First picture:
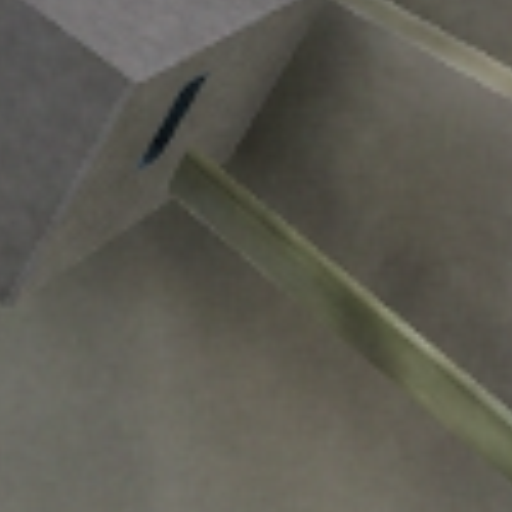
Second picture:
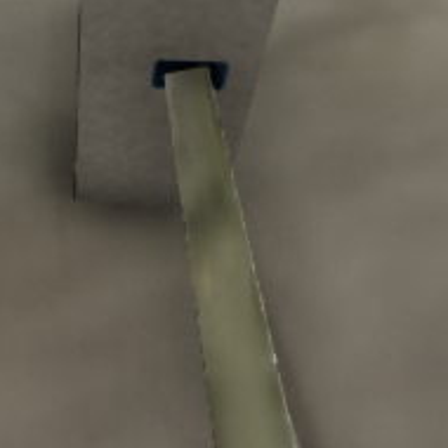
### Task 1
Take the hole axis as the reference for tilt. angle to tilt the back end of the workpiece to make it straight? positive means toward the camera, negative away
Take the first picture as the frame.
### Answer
-5°
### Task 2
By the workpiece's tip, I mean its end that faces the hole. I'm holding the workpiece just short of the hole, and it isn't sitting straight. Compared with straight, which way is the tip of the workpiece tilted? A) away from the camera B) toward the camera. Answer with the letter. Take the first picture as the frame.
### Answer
A
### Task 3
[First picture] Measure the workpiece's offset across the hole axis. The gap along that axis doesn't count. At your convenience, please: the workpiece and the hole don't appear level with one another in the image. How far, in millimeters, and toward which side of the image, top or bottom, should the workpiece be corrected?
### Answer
Toward the top, 3 mm
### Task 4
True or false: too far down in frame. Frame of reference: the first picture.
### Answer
True
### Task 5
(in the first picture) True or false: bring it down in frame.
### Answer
False
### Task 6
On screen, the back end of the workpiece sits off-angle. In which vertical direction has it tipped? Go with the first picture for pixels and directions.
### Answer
Down
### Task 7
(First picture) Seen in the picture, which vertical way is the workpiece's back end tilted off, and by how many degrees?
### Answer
Down, 3°
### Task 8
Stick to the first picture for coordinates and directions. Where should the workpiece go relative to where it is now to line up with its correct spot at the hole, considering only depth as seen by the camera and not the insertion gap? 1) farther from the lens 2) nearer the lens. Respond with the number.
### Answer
1
